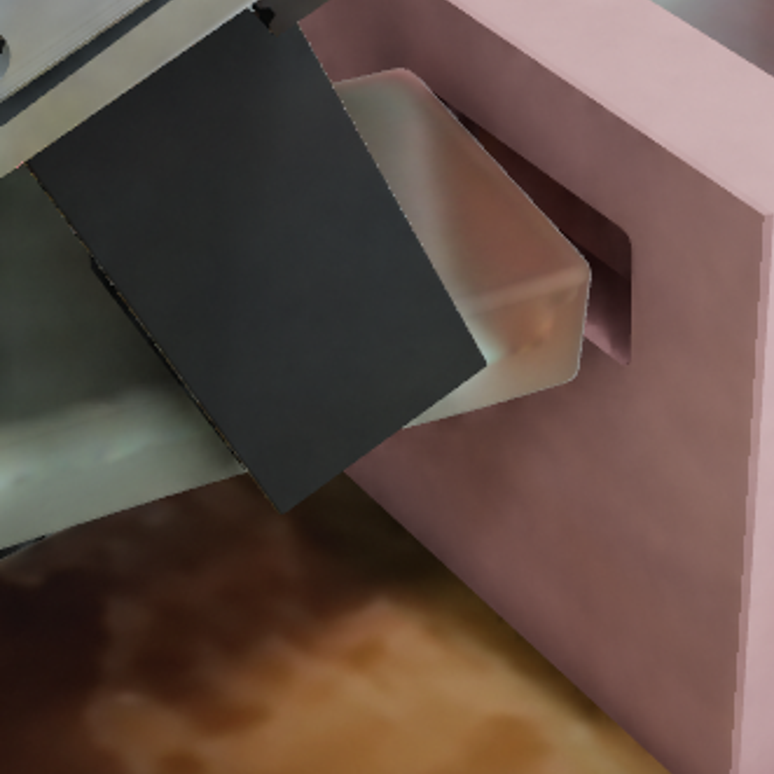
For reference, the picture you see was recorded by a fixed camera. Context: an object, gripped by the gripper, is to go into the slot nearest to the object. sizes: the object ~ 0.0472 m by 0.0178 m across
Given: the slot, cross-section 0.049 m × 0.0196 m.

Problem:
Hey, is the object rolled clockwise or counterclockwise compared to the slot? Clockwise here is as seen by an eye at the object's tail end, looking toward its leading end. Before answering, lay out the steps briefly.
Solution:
Across its leading end, its midline runs from (491, 272) to (504, 161)
Matched to the slot, that would run from (495, 276) to (500, 156)
So it's rolled about 7° clockwise
So: clockwise
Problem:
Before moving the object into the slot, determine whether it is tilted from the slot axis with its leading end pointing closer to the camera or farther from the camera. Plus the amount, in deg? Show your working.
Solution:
If it were straight, the object would be seen about 61° from end-on
It's seen about 64° from end-on
Its tail end leans 64 - 61 = 3° farther from the camera, so its leading end points closer to the camera
So: 3 degrees closer
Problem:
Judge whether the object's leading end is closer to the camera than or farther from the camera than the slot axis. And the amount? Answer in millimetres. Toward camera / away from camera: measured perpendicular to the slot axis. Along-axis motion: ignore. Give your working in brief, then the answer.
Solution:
Leading end at (497, 217), slot at (513, 216)
Gap along the axis ≈ 2.2 mm
Pushed straight in, it lands at (512, 212)
Its miss has a component of 0.5 px closer to the camera
Scale that way ≈ 3.88 px/mm
Offset = 0.5 / 3.88 = 0.1 mm
So: 0.1 mm closer
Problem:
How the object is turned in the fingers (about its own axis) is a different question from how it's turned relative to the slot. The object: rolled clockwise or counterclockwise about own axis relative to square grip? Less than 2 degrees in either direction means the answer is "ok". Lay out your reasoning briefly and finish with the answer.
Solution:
Across its leading end, its midline runs from (491, 272) to (504, 161)
Square in the fingers, that would run from (492, 274) to (503, 159)
So it's rolled about 3° clockwise
So: clockwise
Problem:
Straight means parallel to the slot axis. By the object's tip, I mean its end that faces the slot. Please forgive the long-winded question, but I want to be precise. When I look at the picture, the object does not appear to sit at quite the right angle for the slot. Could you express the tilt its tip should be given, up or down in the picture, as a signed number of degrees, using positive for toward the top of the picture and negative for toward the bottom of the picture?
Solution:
+6°
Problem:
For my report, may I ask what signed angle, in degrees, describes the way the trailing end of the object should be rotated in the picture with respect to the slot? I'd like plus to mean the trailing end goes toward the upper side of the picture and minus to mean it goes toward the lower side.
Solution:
-6°
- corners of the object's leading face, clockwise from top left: (416, 61), (601, 268), (583, 381), (405, 171)
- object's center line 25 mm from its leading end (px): (319, 265)
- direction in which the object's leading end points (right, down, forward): [0.85, -0.25, 0.47]
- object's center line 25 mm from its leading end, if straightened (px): (329, 283)
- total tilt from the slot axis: 6 degrees
